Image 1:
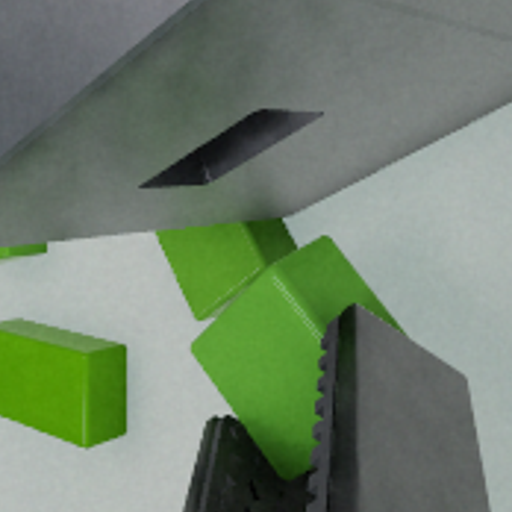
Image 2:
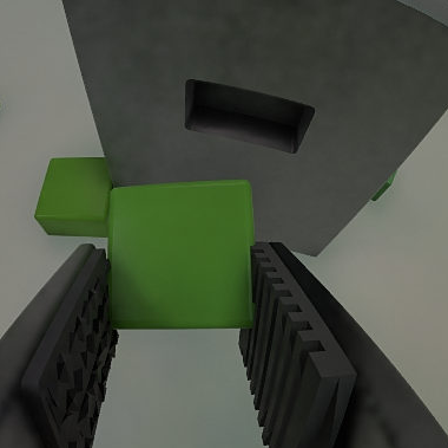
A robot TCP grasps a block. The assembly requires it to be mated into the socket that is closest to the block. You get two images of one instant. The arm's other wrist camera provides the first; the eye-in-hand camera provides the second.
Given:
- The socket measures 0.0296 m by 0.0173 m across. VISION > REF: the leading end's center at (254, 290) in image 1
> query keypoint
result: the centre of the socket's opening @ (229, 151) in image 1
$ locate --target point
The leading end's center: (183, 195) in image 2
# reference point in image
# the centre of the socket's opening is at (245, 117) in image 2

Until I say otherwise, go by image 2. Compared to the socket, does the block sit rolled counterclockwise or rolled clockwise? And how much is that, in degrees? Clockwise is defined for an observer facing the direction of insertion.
7° counterclockwise

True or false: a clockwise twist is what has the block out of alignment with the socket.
False

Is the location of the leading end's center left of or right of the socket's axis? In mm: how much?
9.7 mm left

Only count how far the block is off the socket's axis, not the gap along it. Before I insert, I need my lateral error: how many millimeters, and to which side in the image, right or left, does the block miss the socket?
9.7 mm, left

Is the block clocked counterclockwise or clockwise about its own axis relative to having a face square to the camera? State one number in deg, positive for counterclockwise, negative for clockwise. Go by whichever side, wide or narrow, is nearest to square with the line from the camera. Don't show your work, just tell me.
7

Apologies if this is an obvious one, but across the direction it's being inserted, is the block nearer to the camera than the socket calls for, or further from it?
further

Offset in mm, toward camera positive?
-6.9 mm

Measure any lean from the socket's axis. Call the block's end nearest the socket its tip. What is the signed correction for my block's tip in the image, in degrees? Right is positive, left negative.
15°

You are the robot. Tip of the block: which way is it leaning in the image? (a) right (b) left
b

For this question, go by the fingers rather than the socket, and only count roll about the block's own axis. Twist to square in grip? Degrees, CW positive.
+8°

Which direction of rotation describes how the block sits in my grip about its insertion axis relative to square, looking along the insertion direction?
Counterclockwise

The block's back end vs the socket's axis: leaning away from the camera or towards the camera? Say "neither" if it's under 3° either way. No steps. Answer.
away

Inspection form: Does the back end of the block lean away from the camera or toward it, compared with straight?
The back end leans 10° away from the camera.
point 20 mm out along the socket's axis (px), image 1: (269, 265)
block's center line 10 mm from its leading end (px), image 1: (290, 337)
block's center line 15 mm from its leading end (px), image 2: (184, 262)
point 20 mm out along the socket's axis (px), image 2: (233, 182)
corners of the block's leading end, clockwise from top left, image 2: (108, 186), (251, 176), (246, 205), (130, 211)
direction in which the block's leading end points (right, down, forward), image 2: [-0.01, -0.99, 0.11]
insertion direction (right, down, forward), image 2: [0.24, -0.93, 0.29]
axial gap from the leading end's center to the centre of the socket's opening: 21.7 mm
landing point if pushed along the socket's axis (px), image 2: (202, 126)
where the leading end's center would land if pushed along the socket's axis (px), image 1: (215, 175)

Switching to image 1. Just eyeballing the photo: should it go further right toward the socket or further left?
It should go further right.

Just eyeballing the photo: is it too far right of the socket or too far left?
It's too far left.

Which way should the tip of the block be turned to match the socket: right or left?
Right

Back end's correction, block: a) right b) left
b
